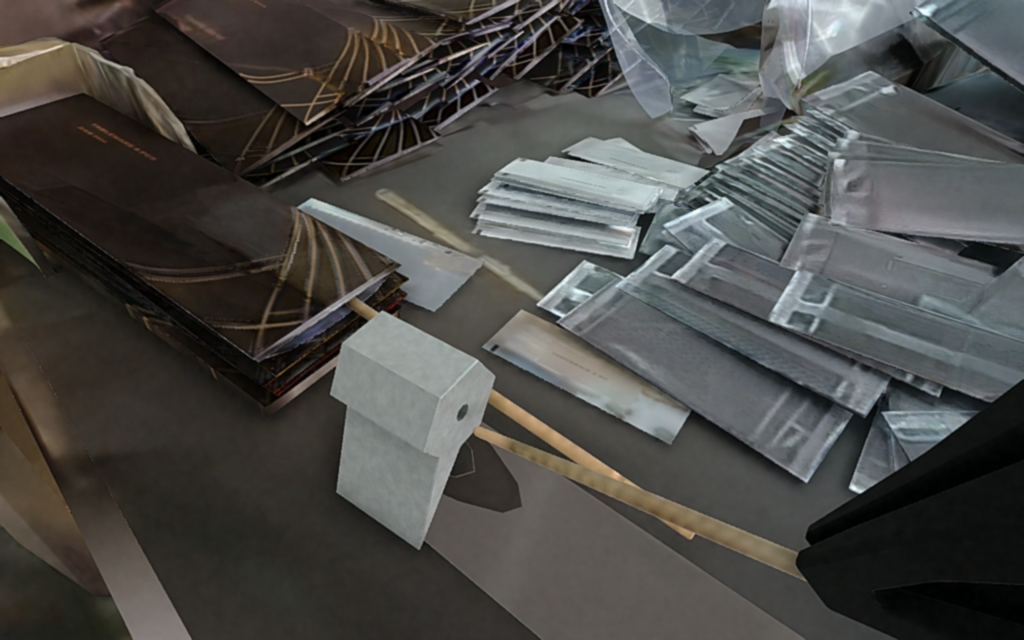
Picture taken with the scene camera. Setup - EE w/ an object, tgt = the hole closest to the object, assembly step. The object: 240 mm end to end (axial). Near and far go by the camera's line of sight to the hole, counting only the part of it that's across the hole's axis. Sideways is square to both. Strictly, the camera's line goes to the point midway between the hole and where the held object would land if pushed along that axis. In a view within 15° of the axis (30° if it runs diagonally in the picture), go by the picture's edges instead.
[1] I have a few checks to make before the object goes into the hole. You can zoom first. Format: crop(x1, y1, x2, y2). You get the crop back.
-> crop(430, 380, 540, 490)
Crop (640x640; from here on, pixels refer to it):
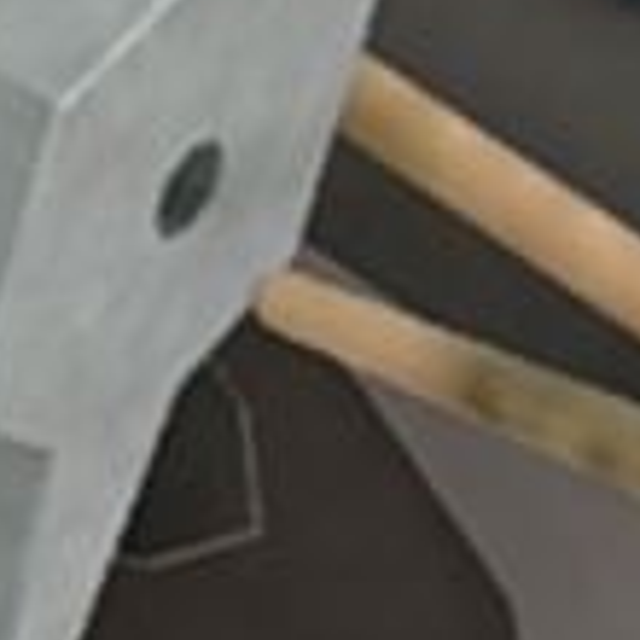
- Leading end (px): (262, 291)
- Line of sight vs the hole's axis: 66°
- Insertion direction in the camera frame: [-0.83, -0.39, 0.40]

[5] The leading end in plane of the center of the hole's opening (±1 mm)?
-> No
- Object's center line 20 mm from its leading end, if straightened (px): (572, 469)
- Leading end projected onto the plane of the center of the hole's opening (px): (161, 233)

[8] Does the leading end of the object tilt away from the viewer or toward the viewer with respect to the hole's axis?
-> Away

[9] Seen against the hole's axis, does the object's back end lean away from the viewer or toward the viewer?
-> Toward

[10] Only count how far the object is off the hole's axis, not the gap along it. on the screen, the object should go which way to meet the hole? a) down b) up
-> b

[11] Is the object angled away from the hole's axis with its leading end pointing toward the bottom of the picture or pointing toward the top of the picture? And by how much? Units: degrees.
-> Down, 6°

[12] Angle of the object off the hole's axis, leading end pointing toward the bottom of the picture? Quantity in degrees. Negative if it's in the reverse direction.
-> 6

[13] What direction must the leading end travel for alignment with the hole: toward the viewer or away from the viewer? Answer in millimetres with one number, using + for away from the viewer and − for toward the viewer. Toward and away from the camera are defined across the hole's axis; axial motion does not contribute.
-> 0.4
